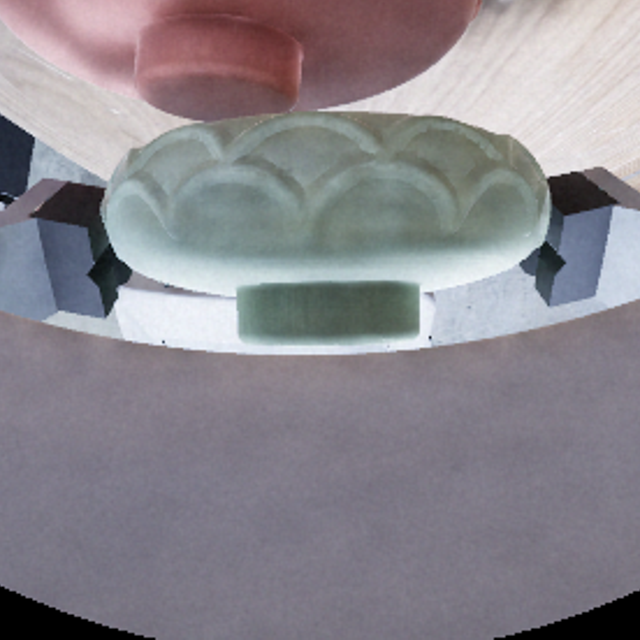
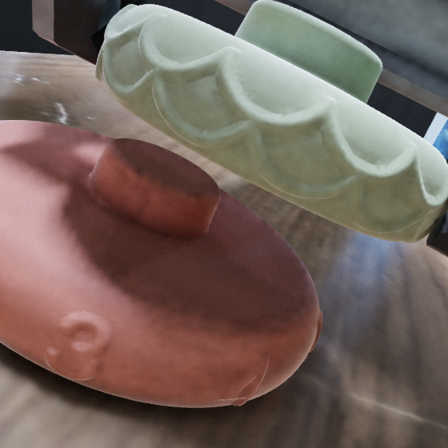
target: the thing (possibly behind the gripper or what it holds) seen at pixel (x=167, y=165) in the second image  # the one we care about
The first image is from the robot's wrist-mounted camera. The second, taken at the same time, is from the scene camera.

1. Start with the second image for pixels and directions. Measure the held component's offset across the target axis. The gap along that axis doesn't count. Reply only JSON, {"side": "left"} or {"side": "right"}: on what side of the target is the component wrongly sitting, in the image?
{"side": "right"}
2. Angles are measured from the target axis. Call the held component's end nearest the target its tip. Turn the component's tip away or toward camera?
away
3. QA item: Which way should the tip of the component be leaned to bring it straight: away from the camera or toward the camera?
The tip should be leaned 8° away from the camera.
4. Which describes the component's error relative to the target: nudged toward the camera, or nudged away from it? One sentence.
It's nudged toward the camera.
